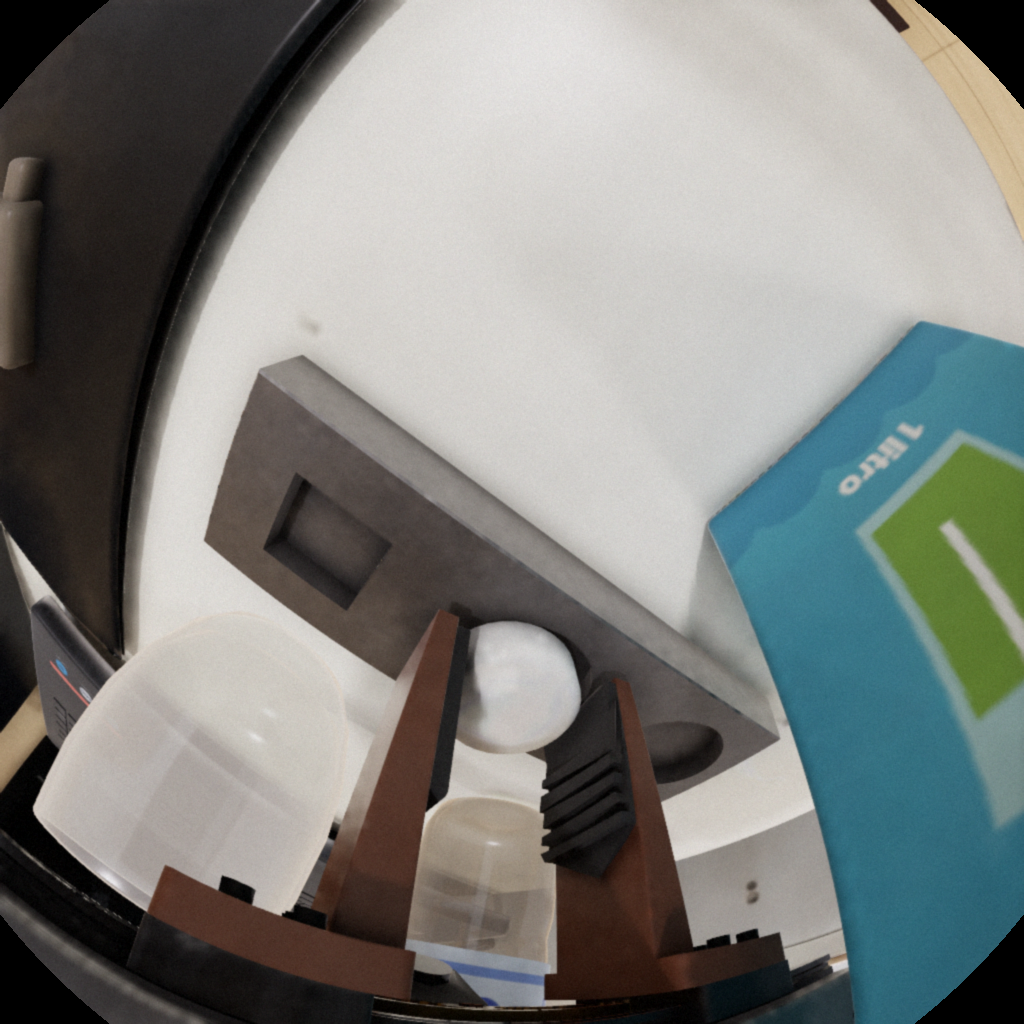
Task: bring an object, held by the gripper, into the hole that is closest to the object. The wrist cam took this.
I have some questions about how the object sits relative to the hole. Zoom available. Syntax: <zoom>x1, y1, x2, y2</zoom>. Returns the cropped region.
<zoom>370, 500, 700, 830</zoom>
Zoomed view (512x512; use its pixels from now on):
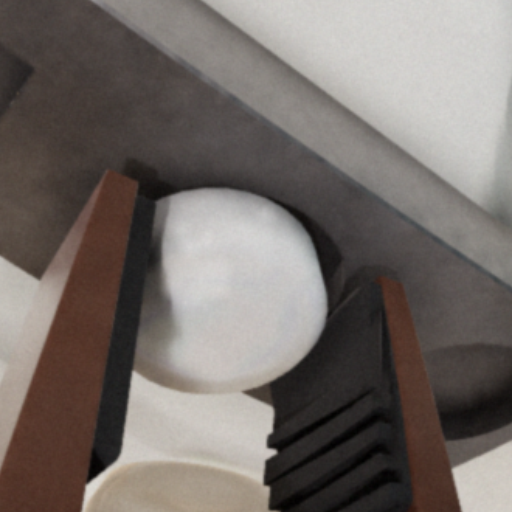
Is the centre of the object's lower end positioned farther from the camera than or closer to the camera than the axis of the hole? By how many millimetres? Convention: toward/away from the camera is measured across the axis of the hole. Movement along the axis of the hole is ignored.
4.2 mm closer
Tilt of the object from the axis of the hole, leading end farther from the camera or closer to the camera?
farther
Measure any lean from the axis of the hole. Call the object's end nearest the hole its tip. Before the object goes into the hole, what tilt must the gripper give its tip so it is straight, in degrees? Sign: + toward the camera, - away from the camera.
+9.8°
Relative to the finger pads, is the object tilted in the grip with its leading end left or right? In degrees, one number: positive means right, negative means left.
0.2
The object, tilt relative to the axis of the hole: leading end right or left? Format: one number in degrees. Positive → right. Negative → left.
-9.9
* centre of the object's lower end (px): (211, 273)
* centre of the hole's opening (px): (227, 274)
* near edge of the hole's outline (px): (244, 190)
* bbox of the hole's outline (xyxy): [114, 188, 344, 342]
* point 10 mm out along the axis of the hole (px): (219, 323)
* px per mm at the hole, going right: 6.3
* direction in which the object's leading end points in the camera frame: [-0.06, -0.33, 0.94]
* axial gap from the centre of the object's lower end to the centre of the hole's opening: 3.9 mm
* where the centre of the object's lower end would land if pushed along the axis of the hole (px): (214, 254)
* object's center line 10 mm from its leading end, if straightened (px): (200, 324)
